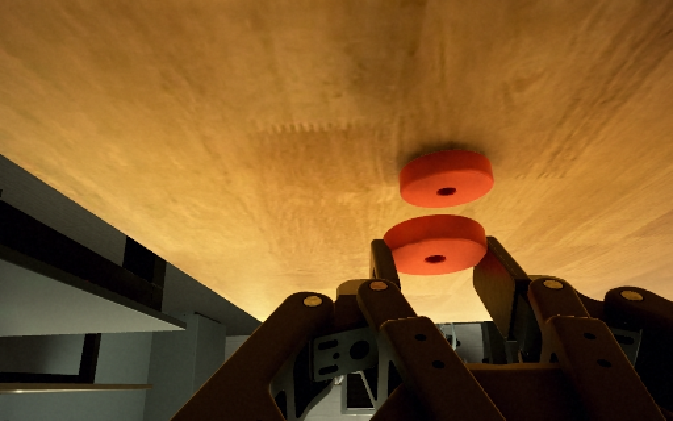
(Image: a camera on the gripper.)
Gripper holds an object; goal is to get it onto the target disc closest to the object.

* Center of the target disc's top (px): (446, 191)
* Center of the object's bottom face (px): (432, 235)
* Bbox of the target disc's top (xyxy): [400, 171, 494, 209]
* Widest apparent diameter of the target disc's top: 94 px
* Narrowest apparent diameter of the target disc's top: 36 px
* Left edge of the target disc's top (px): (400, 198)
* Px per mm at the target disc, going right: 2.5
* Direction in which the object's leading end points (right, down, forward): [-0.01, -0.89, 0.46]
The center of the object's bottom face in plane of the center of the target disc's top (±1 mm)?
No
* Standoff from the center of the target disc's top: 21 mm
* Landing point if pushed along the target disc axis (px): (426, 185)
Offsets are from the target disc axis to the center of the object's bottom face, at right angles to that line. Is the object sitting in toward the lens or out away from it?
in
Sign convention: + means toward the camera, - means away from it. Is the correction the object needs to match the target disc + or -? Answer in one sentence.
The correction is -.
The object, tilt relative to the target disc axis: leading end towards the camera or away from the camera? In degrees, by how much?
Away, 6 deg
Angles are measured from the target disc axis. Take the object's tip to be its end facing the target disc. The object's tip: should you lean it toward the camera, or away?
toward
